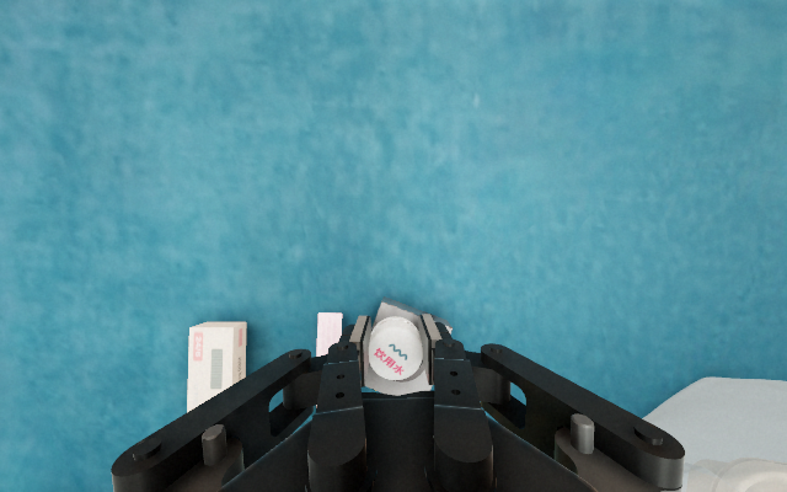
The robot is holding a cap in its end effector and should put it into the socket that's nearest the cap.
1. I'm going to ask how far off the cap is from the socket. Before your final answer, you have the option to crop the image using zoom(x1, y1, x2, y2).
zoom(320, 260, 480, 420)
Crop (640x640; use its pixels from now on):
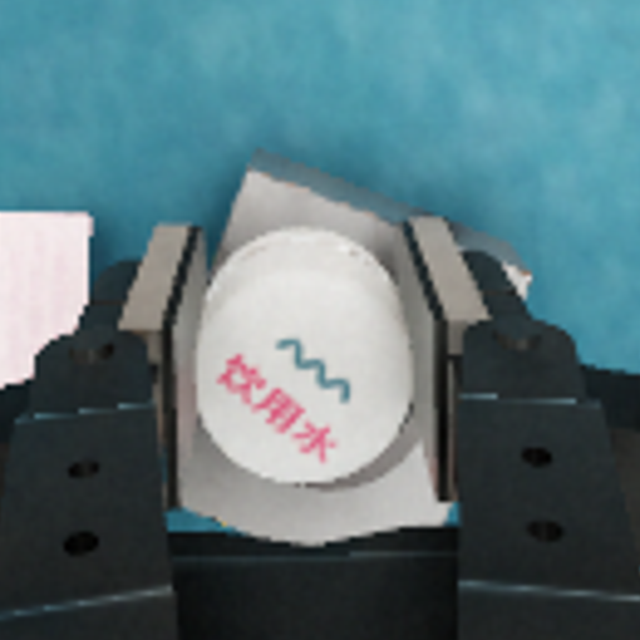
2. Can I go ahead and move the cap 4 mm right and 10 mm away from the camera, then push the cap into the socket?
Not yet. Tilt the cap's tail end 8 degrees towards the camera, pivoting on its leading end. Then make that move, and push it straight in.
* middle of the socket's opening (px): (330,384)
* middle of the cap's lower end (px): (302,327)
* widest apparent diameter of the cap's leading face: 202 px
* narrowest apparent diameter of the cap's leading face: 194 px
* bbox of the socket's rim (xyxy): [226, 278, 434, 490]
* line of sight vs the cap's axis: 25 degrees
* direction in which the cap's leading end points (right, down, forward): [-0.01, -0.08, 1.00]
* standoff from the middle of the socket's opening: 4 mm
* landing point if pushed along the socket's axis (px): (302,318)
